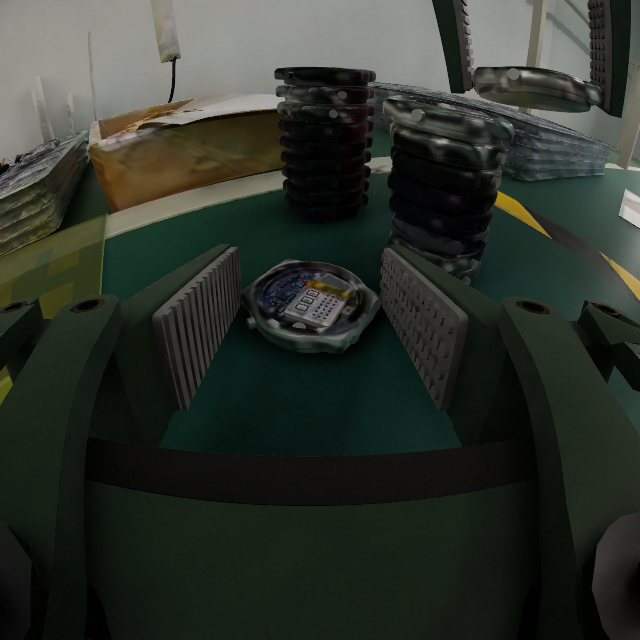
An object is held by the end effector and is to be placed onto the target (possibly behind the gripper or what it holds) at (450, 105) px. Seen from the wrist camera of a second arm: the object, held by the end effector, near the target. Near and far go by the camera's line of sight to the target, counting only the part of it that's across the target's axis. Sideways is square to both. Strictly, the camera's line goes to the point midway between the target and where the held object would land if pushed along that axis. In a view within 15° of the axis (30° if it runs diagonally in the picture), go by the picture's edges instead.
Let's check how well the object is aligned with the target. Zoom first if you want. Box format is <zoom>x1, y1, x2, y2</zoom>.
<zoom>270, 0, 640, 370</zoom>
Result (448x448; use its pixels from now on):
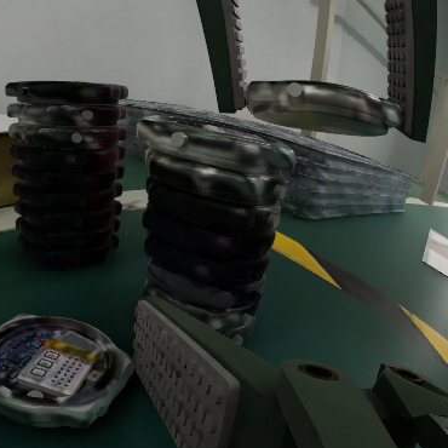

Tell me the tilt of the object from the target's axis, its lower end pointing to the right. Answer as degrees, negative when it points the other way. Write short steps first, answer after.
Lower end at [320, 124]
10 mm back along its center line: [319, 94]
If it were straight, that would be at [326, 95]
The difference has a component of 6.0 px to the left
At about 3.27 px/mm, that's 6.0 / 3.27 = 1.8 mm
Its back end leans asin(1.8 / 10) = 10° that way, so its lower end points to the right
Answer: 10

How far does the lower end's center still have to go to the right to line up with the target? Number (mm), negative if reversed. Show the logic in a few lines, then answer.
Lower end at [320, 124], target at [219, 127]
Gap along the axis ≈ 9.4 mm
Pushed straight on, it lands at [314, 152]
Its miss has a component of 99.6 px to the right
Scale that way ≈ 3.26 px/mm
Offset = 99.6 / 3.26 = 30.6 mm
Answer: -30.6

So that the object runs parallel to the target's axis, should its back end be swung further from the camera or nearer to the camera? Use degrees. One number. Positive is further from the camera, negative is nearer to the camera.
-9

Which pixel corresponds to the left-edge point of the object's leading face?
[253, 117]

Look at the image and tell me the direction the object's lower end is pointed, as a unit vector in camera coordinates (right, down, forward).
[0.07, 0.86, 0.51]

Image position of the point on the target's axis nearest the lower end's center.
[223, 98]
